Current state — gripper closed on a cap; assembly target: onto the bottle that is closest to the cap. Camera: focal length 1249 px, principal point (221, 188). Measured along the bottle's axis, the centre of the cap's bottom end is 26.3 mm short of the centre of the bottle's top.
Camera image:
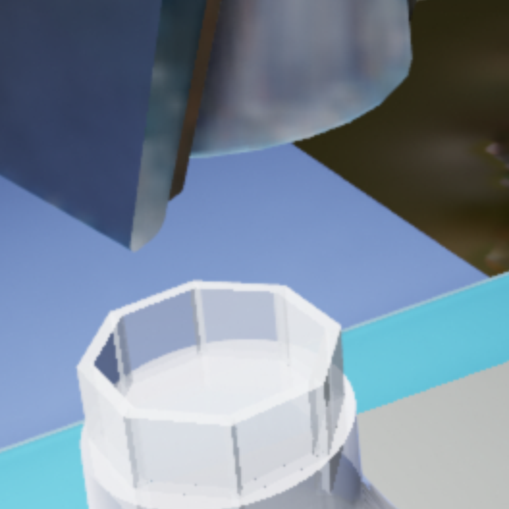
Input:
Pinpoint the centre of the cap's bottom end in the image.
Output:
(226, 89)
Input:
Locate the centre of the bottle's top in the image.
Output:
(209, 345)
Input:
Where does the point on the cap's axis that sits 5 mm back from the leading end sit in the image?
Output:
(217, 30)
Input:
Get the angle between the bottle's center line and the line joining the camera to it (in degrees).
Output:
58°
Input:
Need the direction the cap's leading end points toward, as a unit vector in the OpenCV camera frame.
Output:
[0.14, 0.90, 0.40]
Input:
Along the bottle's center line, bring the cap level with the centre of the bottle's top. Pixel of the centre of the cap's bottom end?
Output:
(253, 362)
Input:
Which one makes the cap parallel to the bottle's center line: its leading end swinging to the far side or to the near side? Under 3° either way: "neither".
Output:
neither
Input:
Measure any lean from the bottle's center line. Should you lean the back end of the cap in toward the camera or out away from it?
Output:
toward
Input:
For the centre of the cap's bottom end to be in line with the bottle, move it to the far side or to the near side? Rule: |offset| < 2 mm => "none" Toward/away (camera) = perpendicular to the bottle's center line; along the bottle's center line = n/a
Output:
far side
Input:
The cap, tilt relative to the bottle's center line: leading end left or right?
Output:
right
